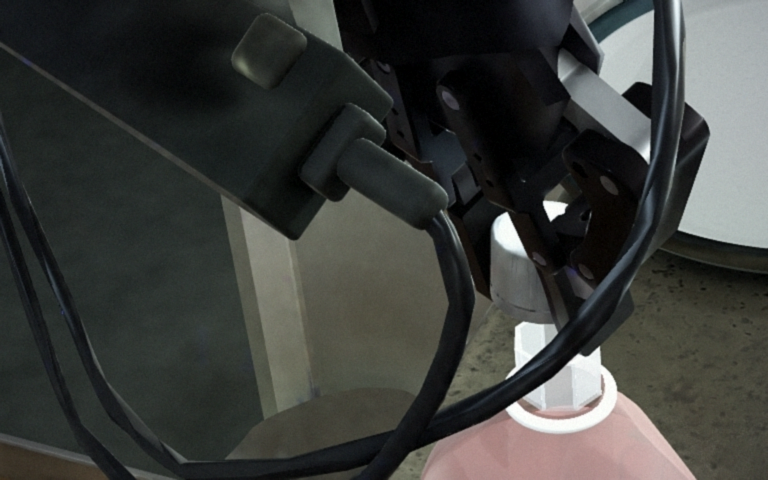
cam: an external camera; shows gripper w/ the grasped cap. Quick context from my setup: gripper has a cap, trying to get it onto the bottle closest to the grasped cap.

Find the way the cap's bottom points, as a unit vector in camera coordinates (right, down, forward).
[0.03, 0.83, 0.55]
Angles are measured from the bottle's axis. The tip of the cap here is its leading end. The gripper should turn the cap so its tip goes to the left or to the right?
So the tip goes to the right.
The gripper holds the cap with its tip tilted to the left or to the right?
The tip is tilted to the left.
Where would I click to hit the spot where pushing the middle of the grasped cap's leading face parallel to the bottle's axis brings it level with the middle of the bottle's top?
(548, 316)
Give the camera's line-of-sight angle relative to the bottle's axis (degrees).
50
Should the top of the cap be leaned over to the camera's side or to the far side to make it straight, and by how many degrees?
To the camera's side, 4 degrees.
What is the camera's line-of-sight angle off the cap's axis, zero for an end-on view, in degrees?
55
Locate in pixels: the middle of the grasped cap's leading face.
(546, 292)
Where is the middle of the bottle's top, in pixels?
(557, 336)
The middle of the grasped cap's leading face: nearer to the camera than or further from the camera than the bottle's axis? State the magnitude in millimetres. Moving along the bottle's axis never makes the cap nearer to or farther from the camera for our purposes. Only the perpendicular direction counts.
9 mm further
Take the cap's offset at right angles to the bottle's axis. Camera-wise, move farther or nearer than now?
Nearer
